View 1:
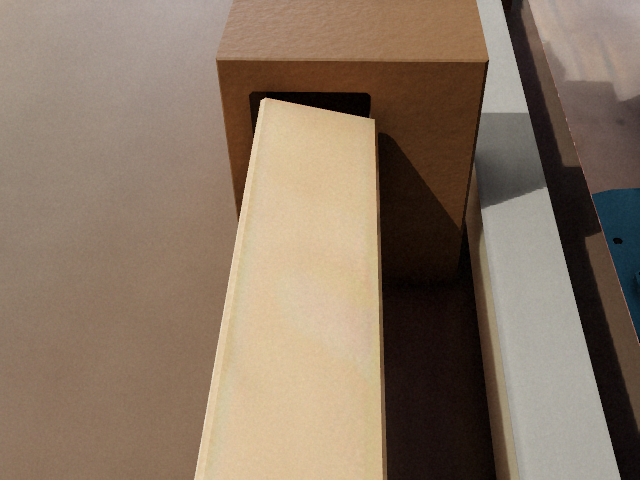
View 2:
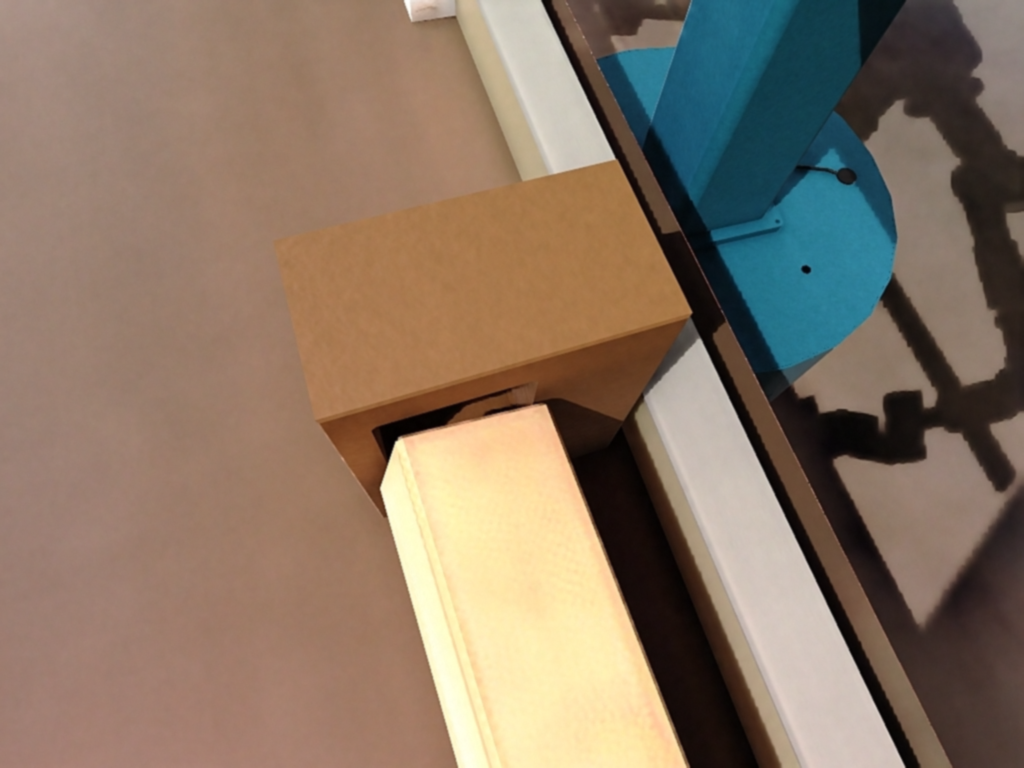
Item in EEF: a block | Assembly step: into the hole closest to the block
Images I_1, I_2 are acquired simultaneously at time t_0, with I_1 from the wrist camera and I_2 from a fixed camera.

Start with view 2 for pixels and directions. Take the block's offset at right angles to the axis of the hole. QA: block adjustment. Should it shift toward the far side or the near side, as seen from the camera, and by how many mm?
Near side, 2 mm
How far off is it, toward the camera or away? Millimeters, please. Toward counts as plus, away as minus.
-2 mm
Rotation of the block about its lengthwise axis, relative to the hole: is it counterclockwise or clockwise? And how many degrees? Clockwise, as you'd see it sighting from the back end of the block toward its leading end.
Clockwise, 13.3°
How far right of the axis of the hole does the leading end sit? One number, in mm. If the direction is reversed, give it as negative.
-1
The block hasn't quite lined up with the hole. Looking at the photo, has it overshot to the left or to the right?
It has overshot to the left.
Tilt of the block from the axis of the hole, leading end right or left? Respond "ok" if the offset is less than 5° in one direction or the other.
ok
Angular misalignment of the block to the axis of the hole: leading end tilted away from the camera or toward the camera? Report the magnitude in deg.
Toward, 1.1°
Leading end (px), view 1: (308, 153)
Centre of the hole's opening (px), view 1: (311, 143)
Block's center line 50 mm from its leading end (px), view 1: (298, 278)
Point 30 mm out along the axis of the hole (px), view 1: (304, 209)
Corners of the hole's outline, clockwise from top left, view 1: (248, 91), (371, 92), (368, 189), (258, 187)
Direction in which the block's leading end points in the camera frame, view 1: [0.04, -0.70, 0.71]
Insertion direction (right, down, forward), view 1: [0.05, -0.69, 0.72]
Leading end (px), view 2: (459, 445)
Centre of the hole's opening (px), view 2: (458, 431)
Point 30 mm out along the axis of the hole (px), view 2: (500, 563)
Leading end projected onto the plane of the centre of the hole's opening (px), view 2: (455, 435)
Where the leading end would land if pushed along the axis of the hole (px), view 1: (309, 148)
